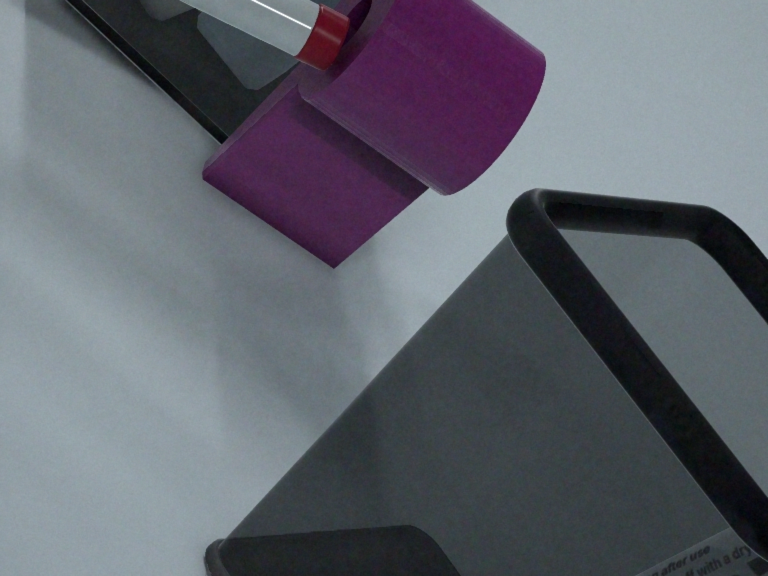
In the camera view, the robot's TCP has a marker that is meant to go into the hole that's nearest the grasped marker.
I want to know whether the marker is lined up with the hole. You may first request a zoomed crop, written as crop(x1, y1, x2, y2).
crop(180, 0, 380, 200)
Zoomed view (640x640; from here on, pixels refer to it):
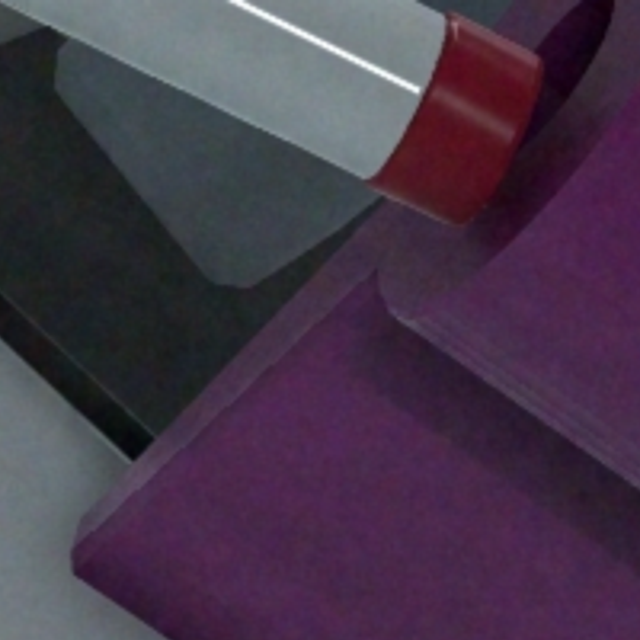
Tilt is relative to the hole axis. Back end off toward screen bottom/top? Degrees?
Toward screen bottom, 10°
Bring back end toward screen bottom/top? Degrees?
Toward screen top, 10°
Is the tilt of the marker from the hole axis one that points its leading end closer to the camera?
Yes
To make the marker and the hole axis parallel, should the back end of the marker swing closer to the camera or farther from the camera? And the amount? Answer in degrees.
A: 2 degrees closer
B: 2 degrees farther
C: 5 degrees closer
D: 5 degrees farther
C
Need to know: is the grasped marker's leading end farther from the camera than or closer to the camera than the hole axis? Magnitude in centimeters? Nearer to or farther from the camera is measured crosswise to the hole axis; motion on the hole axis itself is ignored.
Closer, 0.69 cm
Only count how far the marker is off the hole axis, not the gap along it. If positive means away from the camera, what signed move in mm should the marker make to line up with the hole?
+6.9 mm
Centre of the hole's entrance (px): (550, 75)
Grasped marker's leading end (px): (501, 144)
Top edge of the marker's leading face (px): (543, 57)
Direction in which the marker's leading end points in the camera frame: [0.88, 0.41, 0.24]
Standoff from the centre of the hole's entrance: 0.19 cm
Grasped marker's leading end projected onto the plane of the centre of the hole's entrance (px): (523, 159)
